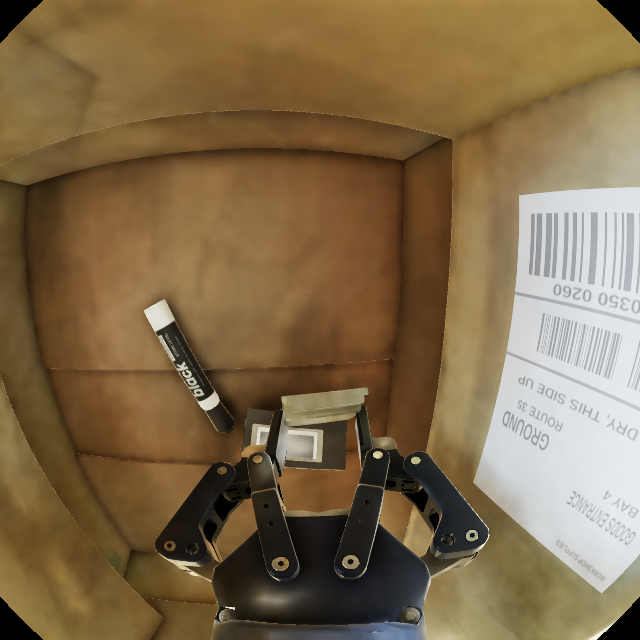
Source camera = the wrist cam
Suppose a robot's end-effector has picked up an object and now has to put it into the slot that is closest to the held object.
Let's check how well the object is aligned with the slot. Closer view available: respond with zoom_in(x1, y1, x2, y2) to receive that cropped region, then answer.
zoom_in(180, 290, 390, 500)
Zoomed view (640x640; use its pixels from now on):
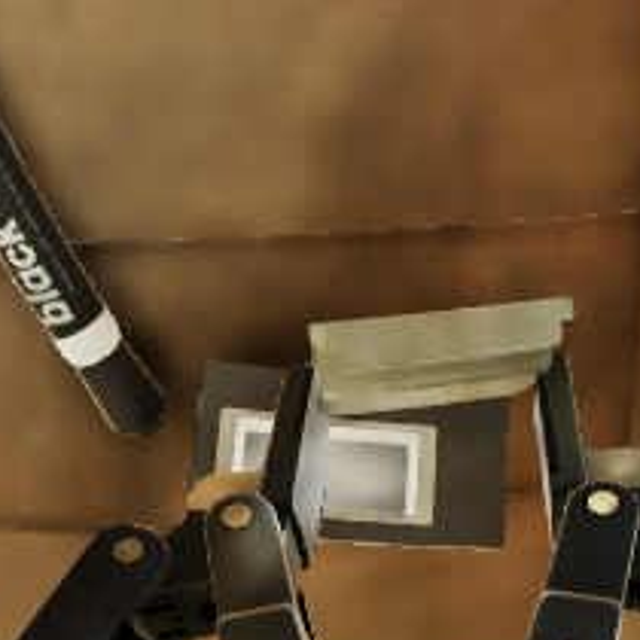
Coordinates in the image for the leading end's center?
x=415, y=360
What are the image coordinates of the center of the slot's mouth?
x=325, y=467
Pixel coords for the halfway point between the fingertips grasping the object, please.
x=427, y=386
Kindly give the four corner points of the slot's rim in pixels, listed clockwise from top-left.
x=238, y=416, x=419, y=433, x=414, y=516, x=229, y=500
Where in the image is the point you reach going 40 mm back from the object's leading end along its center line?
x=453, y=368
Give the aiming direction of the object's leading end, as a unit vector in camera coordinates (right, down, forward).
[-0.17, 0.26, 0.95]
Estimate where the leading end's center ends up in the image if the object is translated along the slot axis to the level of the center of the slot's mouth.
x=399, y=392
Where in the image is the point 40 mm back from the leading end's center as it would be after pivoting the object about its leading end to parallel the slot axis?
x=441, y=307
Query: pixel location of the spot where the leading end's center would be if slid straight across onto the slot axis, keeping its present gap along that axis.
x=327, y=450
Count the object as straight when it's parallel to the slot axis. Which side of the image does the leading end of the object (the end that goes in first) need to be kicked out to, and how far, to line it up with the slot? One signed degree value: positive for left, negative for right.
-3.1°
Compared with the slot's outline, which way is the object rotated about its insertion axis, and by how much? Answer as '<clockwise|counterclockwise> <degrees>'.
counterclockwise 11.0
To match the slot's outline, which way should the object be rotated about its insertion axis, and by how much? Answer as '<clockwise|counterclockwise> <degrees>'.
clockwise 11.0
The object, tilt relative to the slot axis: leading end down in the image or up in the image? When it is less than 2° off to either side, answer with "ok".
up
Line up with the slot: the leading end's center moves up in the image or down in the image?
down
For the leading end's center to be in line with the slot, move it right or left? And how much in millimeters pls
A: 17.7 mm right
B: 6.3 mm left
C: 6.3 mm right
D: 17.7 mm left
D
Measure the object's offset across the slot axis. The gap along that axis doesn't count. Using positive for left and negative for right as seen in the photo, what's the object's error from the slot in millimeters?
-17.7 mm
